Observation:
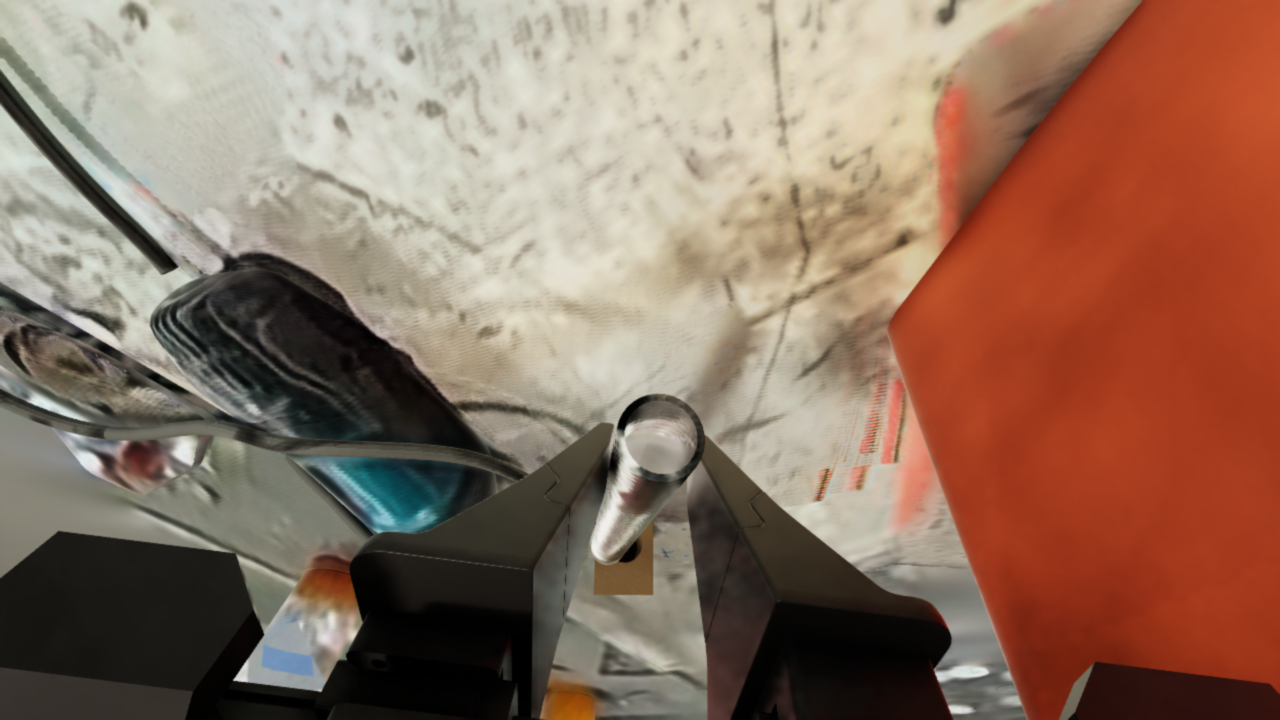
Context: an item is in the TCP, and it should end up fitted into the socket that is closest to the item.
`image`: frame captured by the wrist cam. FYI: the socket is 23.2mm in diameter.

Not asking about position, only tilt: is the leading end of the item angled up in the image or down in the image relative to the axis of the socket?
Down
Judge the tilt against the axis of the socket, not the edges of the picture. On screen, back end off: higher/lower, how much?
Higher, 2°
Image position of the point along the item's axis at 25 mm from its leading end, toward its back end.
(610, 542)
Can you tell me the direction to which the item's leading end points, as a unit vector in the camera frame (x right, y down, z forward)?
[-0.10, 0.41, 0.90]
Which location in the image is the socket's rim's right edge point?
(642, 544)
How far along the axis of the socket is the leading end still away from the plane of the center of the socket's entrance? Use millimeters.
Unclear when looking along the axis: roughly 0 to 23 mm. A side view would help.
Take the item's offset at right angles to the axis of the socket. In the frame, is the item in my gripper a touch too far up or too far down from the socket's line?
down
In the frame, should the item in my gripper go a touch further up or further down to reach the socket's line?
up
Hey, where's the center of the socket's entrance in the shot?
(625, 544)
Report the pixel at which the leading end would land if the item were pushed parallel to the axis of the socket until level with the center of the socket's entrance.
(607, 548)
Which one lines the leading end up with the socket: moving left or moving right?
Right
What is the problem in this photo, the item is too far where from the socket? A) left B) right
A
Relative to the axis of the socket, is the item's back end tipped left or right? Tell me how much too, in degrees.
1° right
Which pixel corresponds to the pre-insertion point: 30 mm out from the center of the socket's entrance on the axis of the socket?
(627, 540)
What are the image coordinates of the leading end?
(607, 546)
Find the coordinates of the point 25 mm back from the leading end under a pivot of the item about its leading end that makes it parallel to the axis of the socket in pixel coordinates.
(609, 544)
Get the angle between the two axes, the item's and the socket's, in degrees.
2
